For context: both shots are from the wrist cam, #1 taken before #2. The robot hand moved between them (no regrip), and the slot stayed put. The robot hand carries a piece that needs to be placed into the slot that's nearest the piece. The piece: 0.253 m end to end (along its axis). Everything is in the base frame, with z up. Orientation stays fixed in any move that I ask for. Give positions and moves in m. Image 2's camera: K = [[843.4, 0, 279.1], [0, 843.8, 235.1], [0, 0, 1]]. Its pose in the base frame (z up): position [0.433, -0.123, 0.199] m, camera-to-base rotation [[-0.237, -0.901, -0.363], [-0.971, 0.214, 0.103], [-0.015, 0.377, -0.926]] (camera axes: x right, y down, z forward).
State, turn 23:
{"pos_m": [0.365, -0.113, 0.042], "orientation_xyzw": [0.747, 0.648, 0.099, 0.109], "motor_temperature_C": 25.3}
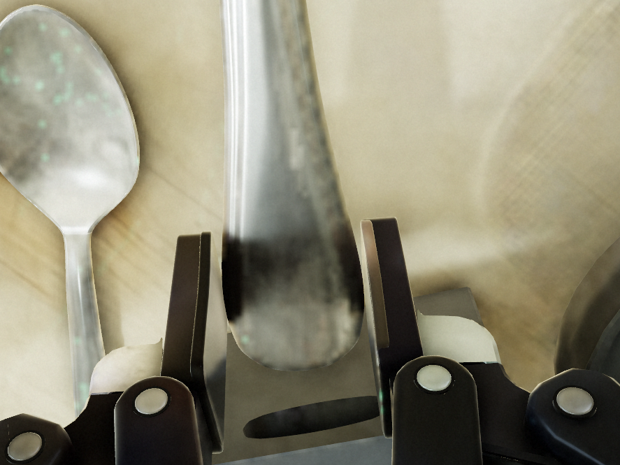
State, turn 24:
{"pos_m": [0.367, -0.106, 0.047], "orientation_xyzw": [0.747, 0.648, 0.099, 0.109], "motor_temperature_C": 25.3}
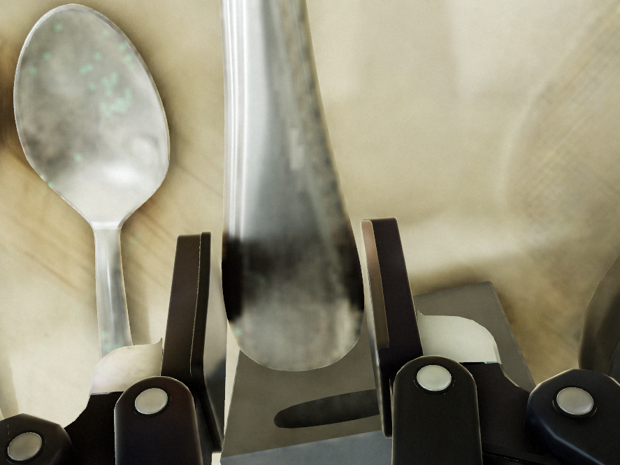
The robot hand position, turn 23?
[0.365, -0.113, 0.042]
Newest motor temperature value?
25.3 C
